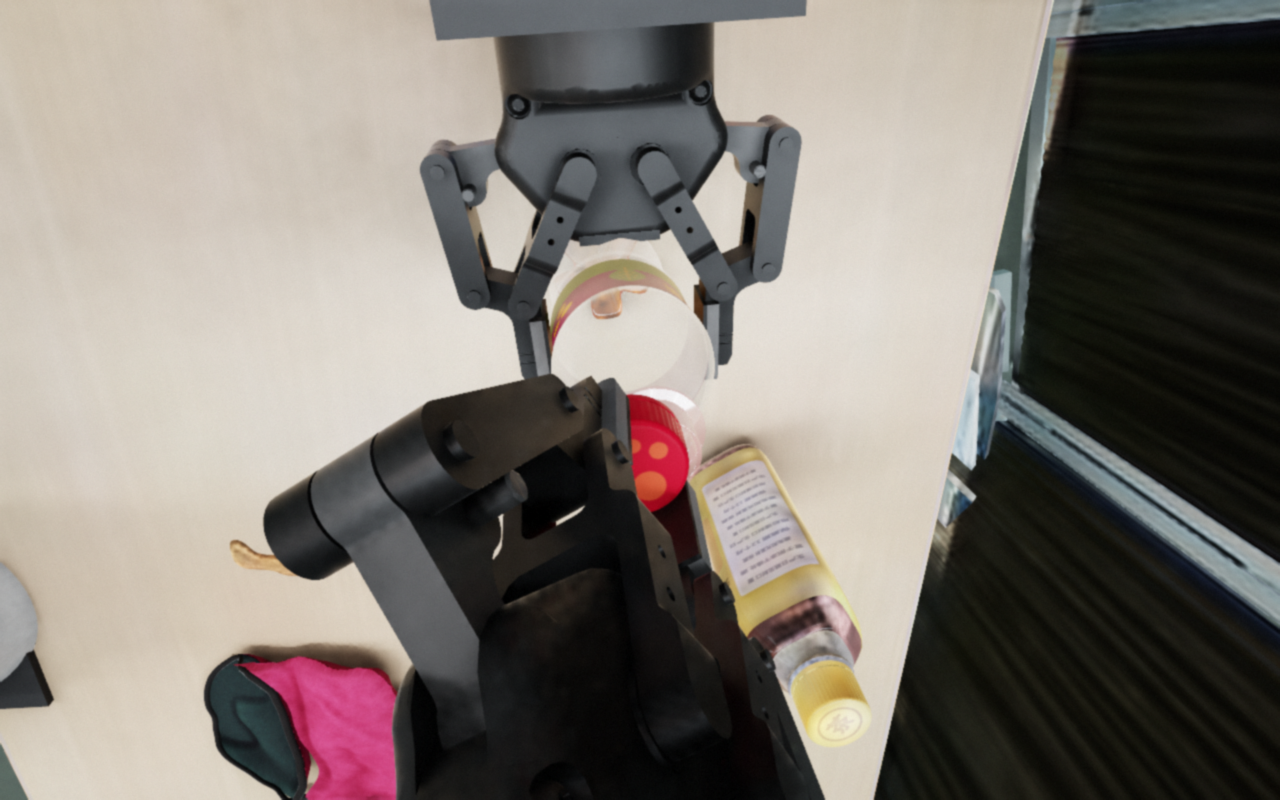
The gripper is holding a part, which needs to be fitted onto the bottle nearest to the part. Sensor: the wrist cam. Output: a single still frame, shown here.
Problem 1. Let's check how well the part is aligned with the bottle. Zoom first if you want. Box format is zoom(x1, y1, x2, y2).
zoom(480, 310, 740, 570)
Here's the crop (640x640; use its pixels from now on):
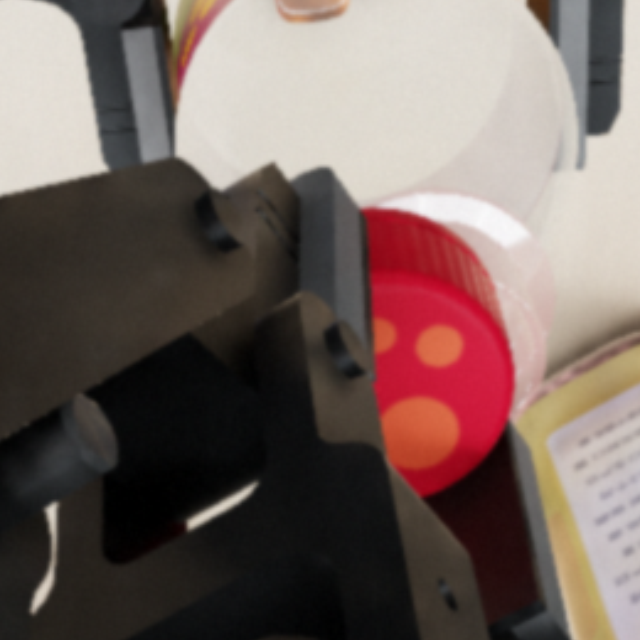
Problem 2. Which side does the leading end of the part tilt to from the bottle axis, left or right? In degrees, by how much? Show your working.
Leading end at (370, 325)
10 mm back along its center line: (377, 368)
If it were straight, that would be at (379, 367)
The difference has a component of 2.7 px left
At about 9.26 px/mm, that's 2.7 / 9.26 = 0.3 mm
Its rear end leans asin(0.3 / 10) = 2° that way, so its leading end points right
Answer: 2° right
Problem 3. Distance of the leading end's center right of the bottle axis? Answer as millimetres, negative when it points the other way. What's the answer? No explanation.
-7.4
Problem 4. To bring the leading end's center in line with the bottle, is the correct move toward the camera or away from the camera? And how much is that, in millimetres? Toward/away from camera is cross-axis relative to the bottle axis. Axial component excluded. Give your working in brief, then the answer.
Leading end at (370, 325), bottle at (446, 364)
Gap along the axis ≈ 7.6 mm
Pushed straight on, it lands at (364, 295)
Its miss has a component of 86.9 px toward the camera
Scale that way ≈ 7.43 px/mm
Offset = 86.9 / 7.43 = 11.7 mm
Answer: 11.7 mm away
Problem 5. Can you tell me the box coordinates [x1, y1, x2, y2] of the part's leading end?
[240, 206, 499, 436]
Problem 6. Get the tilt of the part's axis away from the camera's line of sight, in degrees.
28
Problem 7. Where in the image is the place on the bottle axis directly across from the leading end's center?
(455, 396)
